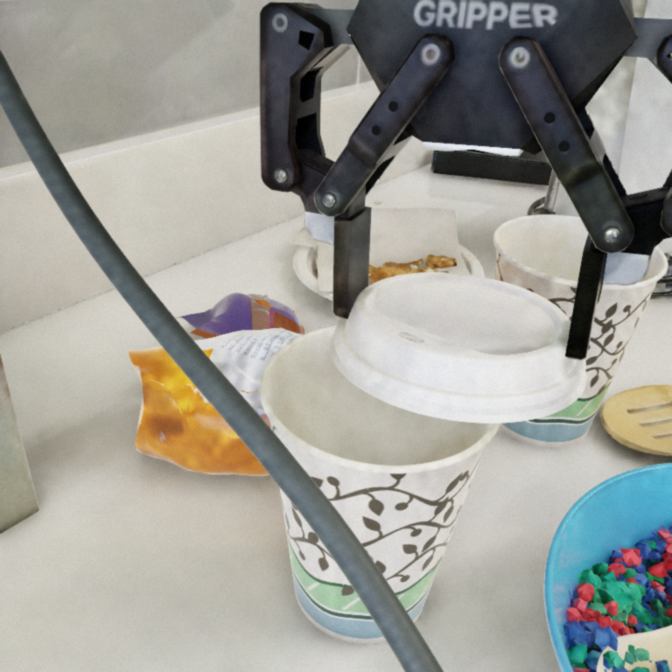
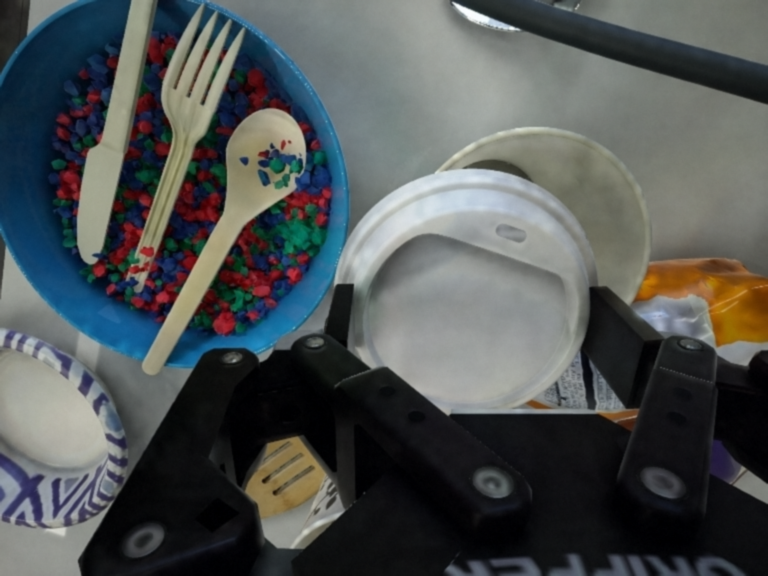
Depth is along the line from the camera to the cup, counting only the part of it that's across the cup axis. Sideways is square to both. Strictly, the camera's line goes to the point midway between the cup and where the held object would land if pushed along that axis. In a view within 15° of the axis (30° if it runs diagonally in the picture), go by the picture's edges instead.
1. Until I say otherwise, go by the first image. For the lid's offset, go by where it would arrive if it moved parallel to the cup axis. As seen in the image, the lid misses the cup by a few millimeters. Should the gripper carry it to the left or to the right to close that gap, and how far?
To the left, 25.1 mm
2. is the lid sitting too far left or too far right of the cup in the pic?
too far right
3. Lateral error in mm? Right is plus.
25.1 mm
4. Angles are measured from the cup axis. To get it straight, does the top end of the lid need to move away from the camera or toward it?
Toward
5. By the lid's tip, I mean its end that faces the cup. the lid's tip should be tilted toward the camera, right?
no
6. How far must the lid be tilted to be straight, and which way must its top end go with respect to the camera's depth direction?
6 degrees, top end toward the camera
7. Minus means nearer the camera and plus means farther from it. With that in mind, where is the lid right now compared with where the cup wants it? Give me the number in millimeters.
+9.5 mm
